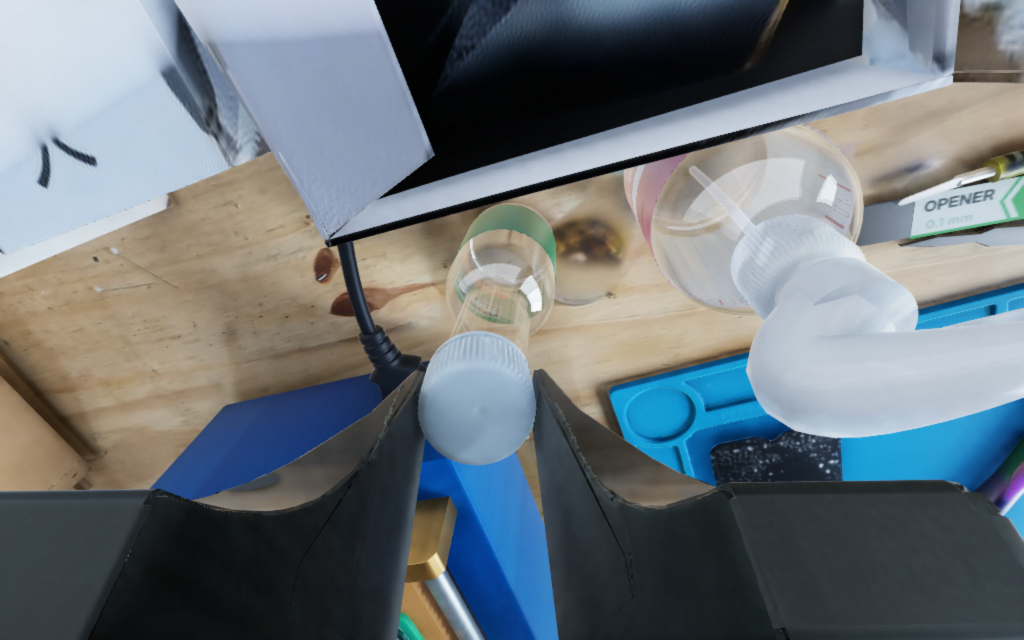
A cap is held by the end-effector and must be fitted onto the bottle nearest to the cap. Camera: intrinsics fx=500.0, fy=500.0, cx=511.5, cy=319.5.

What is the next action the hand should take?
Swing the cap's rear end 4° left and 15° away from the camera, pivoting on its leading end. Then guide it straight on.
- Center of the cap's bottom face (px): (478, 380)
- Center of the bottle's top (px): (487, 345)
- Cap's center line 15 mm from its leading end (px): (477, 401)
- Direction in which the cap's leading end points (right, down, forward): [-0.04, -0.27, 0.96]
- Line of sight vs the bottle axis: 33°
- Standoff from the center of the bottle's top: 18.6 mm
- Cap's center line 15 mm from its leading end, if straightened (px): (471, 412)
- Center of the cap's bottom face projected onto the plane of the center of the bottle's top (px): (485, 347)
